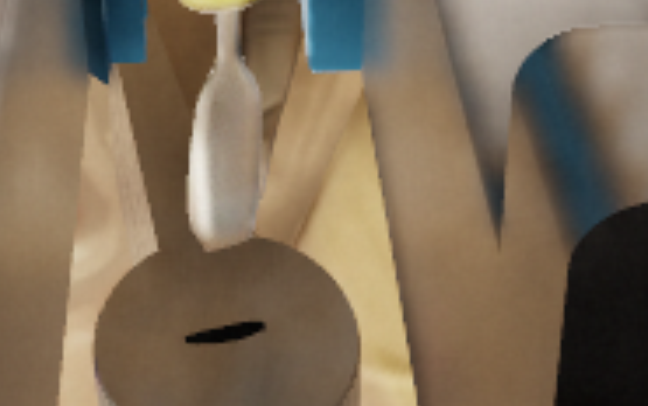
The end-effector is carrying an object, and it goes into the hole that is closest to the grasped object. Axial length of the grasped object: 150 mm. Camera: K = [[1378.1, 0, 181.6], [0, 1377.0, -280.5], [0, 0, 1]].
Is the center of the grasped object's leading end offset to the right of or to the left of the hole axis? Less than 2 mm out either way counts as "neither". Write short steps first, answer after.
Leading end at [226, 245], hole at [225, 334]
Gap along the axis ≈ 8.0 mm
Pushed straight in, it lands at [229, 296]
Its miss has a component of 5.6 px right
Scale that way ≈ 8.93 px/mm
Offset = 5.6 / 8.93 = 0.6 mm
=> neither
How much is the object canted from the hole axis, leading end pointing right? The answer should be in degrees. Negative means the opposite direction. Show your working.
Leading end at [226, 245]
30 mm back along its center line: [218, 37]
If it were straight, that would be at [216, 28]
The difference has a component of 1.9 px right
At about 9.87 px/mm, that's 1.9 / 9.87 = 0.2 mm
Its back end leans asin(0.2 / 30) = 0° that way
=> 0
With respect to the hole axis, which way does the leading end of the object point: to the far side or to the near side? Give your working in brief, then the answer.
Leading end at [226, 245]
30 mm back along its center line: [218, 37]
If it were straight, that would be at [216, 28]
The difference has a component of 9.1 px to the near side
At about 6.27 px/mm, that's 9.1 / 6.27 = 1.5 mm
Its back end leans asin(1.5 / 30) = 3° that way, so its leading end points to the far side
=> far side
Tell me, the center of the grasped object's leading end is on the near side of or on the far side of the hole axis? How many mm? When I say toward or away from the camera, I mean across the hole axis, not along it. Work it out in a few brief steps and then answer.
Leading end at [226, 245], hole at [225, 334]
Gap along the axis ≈ 8.0 mm
Pushed straight in, it lands at [229, 296]
Its miss has a component of 37.1 px to the far side
Scale that way ≈ 7.33 px/mm
Offset = 37.1 / 7.33 = 5.1 mm
=> far side, 5.1 mm
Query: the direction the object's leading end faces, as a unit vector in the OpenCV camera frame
[0.04, 0.88, 0.47]
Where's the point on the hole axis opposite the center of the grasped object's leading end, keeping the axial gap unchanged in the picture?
[223, 281]
